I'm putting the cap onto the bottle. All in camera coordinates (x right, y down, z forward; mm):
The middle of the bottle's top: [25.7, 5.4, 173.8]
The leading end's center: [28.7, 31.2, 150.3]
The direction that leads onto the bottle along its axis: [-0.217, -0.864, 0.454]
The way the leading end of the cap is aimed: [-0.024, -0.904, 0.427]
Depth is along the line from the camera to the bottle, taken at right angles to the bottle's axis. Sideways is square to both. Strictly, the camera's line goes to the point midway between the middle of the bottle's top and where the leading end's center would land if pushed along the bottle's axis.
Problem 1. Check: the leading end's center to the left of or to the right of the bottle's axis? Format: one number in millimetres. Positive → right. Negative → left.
-2.0
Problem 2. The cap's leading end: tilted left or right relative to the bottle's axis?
right
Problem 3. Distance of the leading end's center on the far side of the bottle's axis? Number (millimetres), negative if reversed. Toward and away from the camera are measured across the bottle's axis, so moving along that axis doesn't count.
-9.6
